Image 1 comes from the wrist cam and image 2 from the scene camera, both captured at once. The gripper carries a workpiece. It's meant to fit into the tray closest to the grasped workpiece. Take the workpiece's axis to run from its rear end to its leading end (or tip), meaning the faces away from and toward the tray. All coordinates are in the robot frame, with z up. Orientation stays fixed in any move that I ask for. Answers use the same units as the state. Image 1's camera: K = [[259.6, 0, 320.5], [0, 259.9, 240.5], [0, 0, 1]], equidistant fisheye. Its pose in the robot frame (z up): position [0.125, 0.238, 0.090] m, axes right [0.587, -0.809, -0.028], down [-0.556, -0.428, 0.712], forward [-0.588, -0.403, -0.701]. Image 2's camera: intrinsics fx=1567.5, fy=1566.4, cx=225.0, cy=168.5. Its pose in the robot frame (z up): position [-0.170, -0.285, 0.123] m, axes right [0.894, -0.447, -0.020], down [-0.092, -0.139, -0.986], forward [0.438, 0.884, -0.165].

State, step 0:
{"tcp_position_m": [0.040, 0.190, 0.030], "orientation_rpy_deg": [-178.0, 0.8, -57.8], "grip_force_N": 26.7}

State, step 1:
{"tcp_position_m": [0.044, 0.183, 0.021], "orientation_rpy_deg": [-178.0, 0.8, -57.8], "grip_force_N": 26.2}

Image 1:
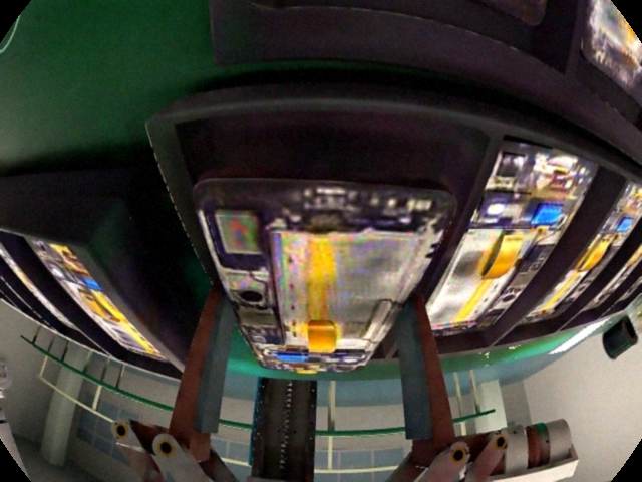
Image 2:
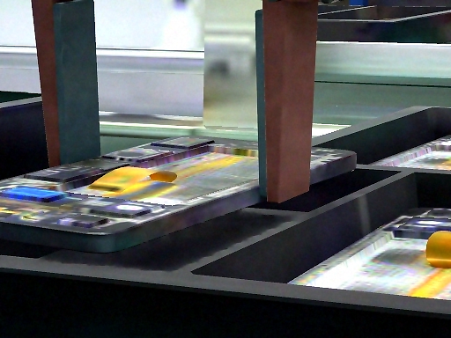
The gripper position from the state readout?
[0.044, 0.183, 0.021]
